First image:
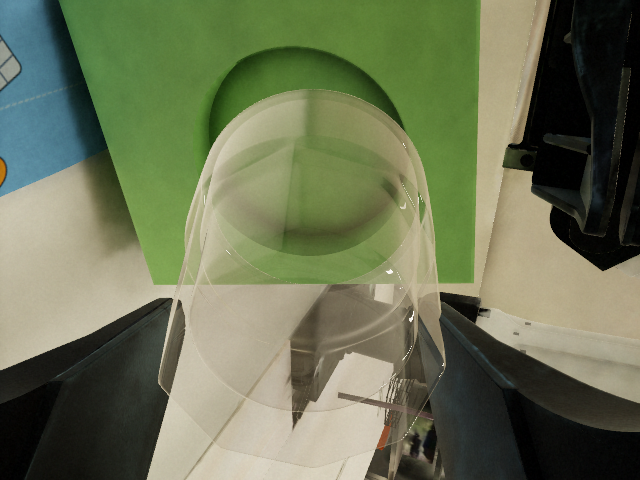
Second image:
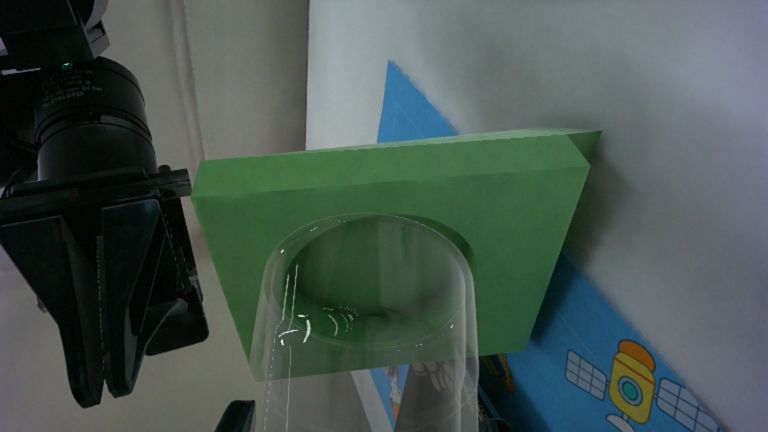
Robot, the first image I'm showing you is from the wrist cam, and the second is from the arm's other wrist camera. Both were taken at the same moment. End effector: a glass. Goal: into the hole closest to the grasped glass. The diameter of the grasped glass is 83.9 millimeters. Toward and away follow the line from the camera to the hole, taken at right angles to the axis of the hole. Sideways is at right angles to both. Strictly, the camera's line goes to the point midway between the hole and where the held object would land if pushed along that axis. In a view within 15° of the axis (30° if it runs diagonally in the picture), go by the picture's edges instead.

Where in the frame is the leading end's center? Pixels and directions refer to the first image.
(314, 200)
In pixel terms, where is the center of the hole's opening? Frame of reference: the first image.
(297, 162)
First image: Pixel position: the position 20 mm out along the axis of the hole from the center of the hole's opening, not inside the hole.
(286, 182)
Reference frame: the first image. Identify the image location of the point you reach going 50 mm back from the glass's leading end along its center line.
(307, 274)
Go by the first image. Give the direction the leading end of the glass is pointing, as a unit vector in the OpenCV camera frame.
[0.03, -0.51, 0.86]
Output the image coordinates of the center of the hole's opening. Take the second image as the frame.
(382, 286)
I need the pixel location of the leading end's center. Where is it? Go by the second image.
(368, 290)
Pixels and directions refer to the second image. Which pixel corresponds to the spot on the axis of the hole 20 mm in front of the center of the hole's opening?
(388, 324)
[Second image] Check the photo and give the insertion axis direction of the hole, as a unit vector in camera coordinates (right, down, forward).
[-0.13, -0.66, 0.74]
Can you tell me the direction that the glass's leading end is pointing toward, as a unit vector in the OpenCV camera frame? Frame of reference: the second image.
[0.01, -0.65, 0.76]
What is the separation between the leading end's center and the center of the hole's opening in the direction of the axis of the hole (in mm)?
10.7 mm
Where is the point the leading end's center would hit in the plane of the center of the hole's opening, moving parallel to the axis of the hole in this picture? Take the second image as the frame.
(365, 270)
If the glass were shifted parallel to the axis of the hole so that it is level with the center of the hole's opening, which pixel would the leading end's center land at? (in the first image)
(318, 188)
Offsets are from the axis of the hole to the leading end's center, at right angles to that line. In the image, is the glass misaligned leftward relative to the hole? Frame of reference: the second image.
Yes
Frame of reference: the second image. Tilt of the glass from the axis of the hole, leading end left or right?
right
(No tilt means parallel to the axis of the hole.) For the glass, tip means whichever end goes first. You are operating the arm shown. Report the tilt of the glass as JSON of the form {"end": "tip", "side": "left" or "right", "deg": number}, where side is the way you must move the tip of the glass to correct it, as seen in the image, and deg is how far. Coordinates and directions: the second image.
{"end": "tip", "side": "left", "deg": 8}
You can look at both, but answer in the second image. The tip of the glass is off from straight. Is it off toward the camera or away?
away
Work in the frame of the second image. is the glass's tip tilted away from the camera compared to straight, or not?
yes
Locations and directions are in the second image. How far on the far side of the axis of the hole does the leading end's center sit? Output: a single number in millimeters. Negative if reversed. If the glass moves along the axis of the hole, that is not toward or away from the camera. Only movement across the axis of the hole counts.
-12.2
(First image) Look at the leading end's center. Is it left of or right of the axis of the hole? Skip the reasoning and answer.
right
